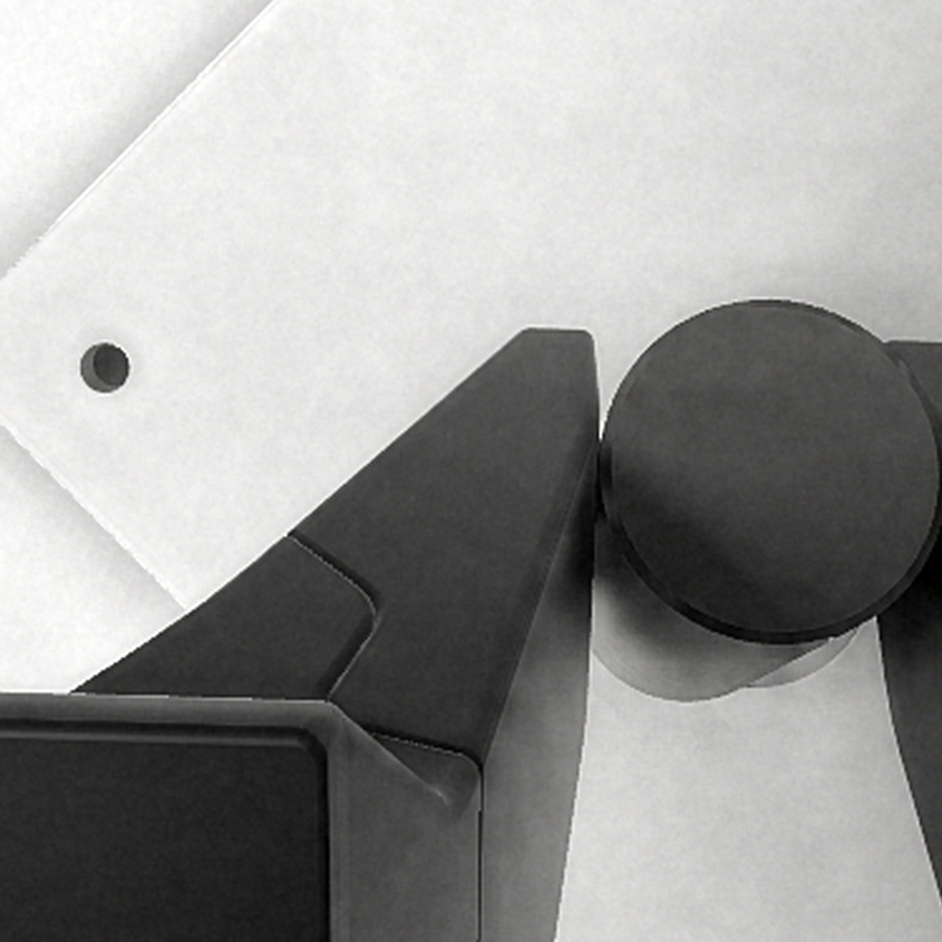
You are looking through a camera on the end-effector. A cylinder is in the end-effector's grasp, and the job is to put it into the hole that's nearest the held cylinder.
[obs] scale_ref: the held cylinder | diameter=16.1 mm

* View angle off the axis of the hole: 13°
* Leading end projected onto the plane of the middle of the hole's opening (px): (675, 560)

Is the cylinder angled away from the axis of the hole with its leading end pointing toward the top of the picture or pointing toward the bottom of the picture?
Down

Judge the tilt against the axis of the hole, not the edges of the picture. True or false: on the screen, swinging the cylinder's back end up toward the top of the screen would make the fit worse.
True
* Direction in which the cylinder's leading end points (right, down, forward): [0.00, 0.29, 0.96]

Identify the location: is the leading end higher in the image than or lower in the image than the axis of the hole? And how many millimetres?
Higher, 0.8 mm

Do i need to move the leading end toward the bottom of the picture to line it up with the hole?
Yes
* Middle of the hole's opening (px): (756, 571)
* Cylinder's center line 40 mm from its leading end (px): (750, 496)

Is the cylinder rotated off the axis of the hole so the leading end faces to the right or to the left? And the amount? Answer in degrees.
Left, 1°

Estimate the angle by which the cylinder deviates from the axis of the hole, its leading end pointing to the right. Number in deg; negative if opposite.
-1
